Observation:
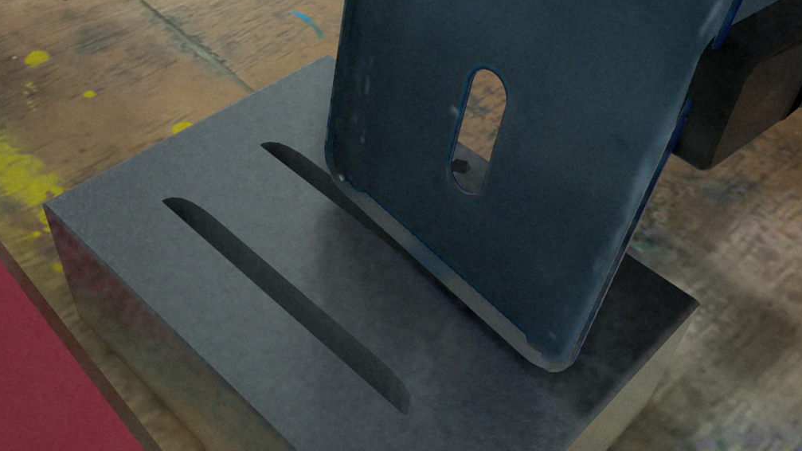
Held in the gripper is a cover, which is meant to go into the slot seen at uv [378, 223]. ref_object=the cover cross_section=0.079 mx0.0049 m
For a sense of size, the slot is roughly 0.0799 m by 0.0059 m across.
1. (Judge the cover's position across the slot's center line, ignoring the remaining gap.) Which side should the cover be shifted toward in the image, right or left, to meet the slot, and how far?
Left, 14.0 mm
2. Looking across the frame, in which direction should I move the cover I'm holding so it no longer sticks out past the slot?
To the left.
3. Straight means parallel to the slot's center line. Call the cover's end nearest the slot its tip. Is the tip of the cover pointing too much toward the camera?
Yes
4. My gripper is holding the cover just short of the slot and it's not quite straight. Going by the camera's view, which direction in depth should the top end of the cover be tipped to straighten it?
Toward the camera
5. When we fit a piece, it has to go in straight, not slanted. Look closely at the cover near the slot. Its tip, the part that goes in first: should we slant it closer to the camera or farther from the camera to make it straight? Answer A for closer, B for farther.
B
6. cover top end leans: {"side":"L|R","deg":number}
{"side":"R","deg":5}
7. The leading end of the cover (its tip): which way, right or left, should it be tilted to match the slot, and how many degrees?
Right, 5°
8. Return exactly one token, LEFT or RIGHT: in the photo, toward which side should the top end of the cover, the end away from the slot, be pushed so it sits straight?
LEFT
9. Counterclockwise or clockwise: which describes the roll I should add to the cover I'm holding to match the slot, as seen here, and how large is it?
Counterclockwise, 6°.
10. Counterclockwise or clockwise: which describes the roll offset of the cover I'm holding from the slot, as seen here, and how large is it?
Clockwise, 6°.
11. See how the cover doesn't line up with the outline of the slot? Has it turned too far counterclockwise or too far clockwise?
clockwise
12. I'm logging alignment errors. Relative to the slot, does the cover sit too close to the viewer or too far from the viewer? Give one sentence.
It sits too close to the viewer.
